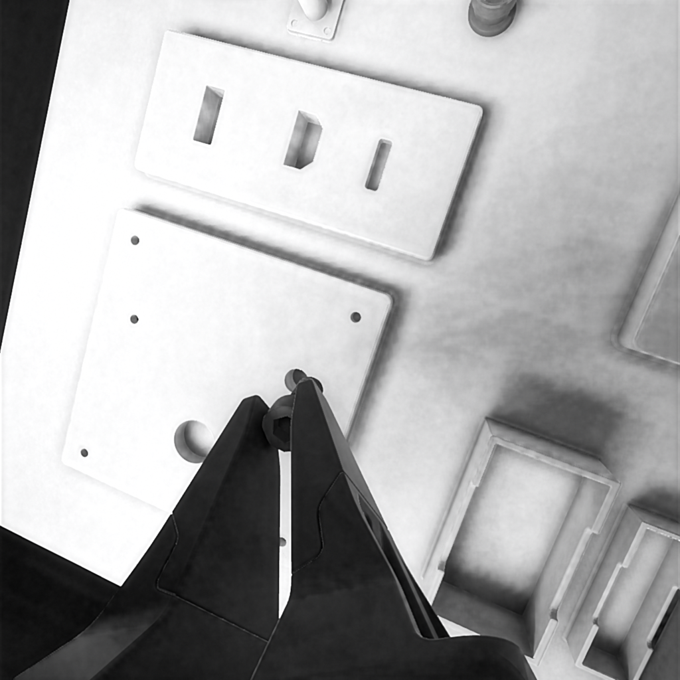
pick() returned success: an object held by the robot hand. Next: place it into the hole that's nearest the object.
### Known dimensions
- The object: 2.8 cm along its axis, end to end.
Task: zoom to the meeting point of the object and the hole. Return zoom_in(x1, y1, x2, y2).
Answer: zoom_in(260, 310, 410, 460)
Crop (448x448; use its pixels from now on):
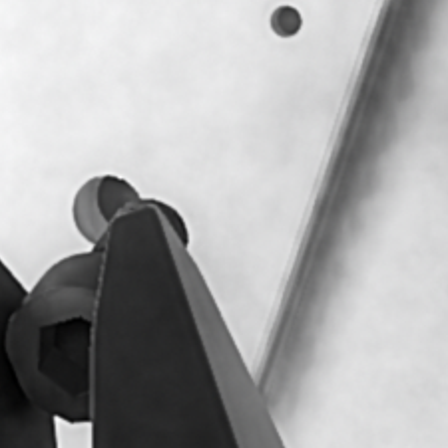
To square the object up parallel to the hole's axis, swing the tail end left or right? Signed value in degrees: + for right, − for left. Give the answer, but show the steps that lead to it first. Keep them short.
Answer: Leading end at (150, 233)
20 mm back along its center line: (101, 315)
If it were straight, that would be at (87, 278)
The difference has a component of 13.3 px right
At about 10.74 px/mm, that's 13.3 / 10.74 = 1.2 mm
Its tail end leans asin(1.2 / 20) = 3° that way, so its leading end points left
Answer: -3
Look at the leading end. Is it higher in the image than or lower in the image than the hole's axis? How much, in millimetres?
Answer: Higher, 2.4 mm
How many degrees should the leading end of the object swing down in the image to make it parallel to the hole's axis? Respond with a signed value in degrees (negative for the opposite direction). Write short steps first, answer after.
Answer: Leading end at (150, 233)
20 mm back along its center line: (101, 315)
If it were straight, that would be at (87, 278)
The difference has a component of 36.7 px down in the image
At about 10.97 px/mm, that's 36.7 / 10.97 = 3.3 mm
Its tail end leans asin(3.3 / 20) = 9° that way, so its leading end points up in the image
Answer: 9
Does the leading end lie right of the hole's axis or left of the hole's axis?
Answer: Right
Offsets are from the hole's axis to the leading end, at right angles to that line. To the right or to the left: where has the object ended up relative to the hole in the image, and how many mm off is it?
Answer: To the right, 11.8 mm
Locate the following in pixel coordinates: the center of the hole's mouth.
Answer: (108, 211)
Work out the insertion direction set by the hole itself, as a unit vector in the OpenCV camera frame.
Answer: [0.22, -0.10, 0.97]
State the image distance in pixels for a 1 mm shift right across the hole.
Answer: 7.9
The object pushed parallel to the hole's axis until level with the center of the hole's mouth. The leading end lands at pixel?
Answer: (202, 196)
